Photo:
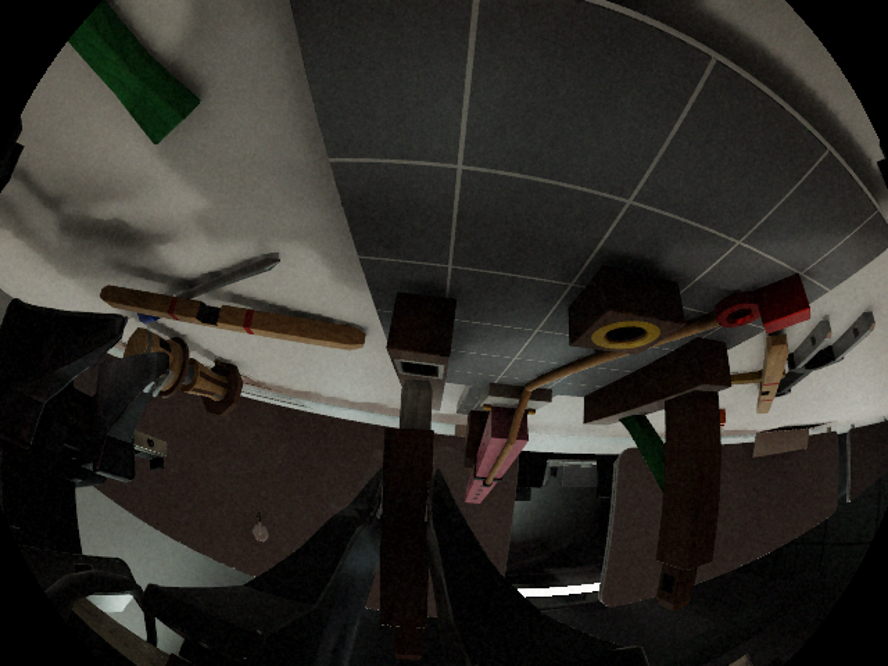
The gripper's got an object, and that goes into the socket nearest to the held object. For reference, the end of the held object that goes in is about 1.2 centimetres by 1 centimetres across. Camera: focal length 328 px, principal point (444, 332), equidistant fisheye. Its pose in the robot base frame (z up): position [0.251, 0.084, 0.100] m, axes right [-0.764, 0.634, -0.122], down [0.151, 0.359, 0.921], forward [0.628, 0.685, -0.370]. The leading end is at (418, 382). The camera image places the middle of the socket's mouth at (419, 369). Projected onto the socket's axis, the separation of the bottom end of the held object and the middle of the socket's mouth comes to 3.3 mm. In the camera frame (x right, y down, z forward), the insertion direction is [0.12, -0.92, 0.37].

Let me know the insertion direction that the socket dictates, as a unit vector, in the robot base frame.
[0.00, 0.00, -1.00]
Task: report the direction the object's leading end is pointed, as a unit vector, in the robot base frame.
[0.03, -0.10, -0.99]
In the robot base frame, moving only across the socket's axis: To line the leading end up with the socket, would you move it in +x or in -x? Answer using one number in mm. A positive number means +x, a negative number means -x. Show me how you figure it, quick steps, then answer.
Move right ≈ -0.1 mm, along [-0.70, 0.72, 0.00]
Move away from the camera ≈ -4.7 mm, along [0.72, 0.70, 0.00]
x: -0.1 × -0.7 + -4.7 × 0.72 = -3.3 mm
So: -3.3
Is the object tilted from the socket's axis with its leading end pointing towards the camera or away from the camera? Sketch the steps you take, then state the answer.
Leading end at (418, 382)
50 mm back along its center line: (411, 528)
If it were straight, that would be at (397, 529)
The difference has a component of 1.6 px away from the camera
At about 0.66 px/mm, that's 1.6 / 0.66 = 2.4 mm
Its rear end leans asin(2.4 / 50) = 3° that way, so its leading end points towards the camera
So: towards
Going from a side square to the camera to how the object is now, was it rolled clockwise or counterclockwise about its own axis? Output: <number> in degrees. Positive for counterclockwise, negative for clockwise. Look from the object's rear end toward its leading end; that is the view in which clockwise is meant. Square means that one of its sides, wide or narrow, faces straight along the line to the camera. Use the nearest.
+3
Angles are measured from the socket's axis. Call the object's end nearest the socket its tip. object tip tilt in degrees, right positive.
-5
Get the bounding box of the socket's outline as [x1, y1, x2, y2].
[400, 361, 437, 376]
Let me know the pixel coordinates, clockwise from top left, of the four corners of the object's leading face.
(404, 379), (430, 380), (430, 385), (406, 384)
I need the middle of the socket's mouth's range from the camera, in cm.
10.8 cm
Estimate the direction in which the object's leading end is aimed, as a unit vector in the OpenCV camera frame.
[0.04, -0.95, 0.32]
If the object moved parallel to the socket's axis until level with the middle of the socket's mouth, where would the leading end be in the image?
(419, 373)
